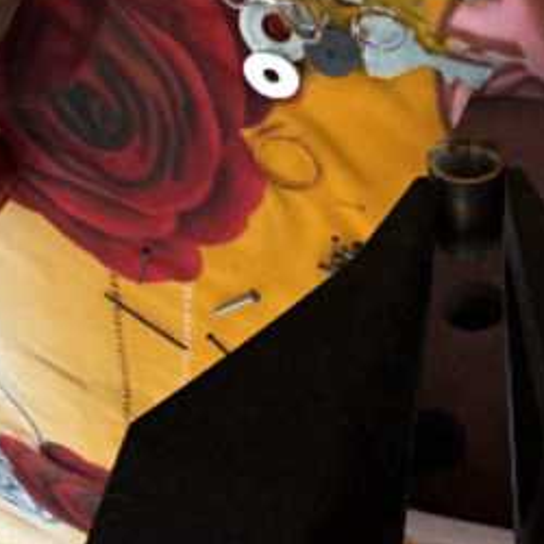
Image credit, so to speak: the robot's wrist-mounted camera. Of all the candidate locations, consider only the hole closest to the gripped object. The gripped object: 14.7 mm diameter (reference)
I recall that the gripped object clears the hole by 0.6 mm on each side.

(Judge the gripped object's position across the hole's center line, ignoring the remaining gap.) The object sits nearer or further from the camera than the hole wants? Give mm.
Nearer, 4.8 mm.
